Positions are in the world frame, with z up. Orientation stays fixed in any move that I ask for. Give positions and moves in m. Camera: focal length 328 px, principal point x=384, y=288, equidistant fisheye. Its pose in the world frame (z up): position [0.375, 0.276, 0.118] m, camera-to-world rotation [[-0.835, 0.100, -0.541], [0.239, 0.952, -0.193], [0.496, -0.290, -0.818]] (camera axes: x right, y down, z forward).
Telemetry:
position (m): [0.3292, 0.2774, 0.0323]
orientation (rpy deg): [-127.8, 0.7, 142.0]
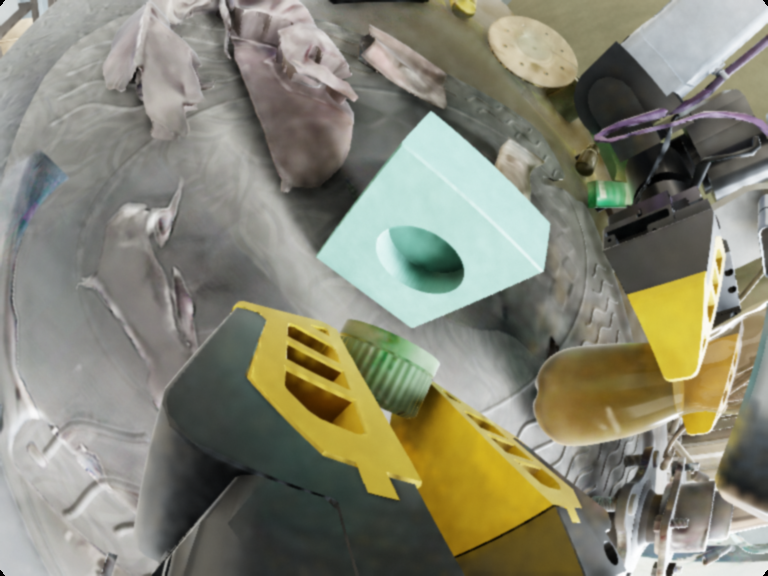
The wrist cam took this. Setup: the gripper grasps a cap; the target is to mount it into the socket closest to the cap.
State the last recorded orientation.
[-127.8, 0.7, 142.0]

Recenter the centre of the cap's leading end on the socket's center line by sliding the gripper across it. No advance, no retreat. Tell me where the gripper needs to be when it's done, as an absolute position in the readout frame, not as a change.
[0.3321, 0.2745, 0.0321]
